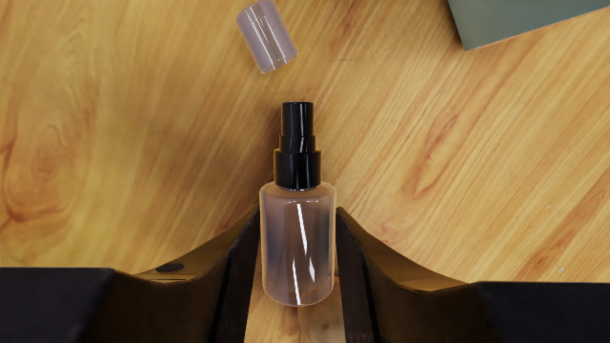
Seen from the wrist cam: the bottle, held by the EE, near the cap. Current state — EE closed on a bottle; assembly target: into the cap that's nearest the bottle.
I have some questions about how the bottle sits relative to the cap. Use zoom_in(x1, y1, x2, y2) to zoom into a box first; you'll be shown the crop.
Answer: zoom_in(190, 0, 430, 240)
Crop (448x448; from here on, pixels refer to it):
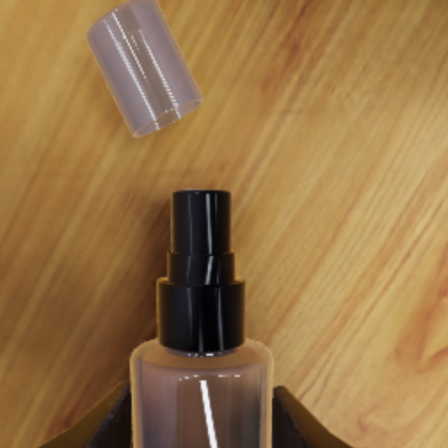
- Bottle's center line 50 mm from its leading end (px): (202, 386)
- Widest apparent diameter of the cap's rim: 73 px
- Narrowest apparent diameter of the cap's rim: 11 px
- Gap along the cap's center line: 18.7 mm
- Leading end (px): (201, 190)
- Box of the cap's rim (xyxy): [136, 100, 200, 135]

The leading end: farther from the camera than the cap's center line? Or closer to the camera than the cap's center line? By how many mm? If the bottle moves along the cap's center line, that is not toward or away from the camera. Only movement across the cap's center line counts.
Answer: Hard to tell from this view: probably between 12.0 mm closer and 0.0 mm. I'd look again from closer, or from another side.
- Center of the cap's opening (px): (168, 118)
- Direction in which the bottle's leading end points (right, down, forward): [0.00, -0.98, -0.22]

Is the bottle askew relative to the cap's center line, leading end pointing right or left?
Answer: Right
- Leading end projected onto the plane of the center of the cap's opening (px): (165, 116)
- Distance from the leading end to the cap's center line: 4.6 mm
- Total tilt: 26°
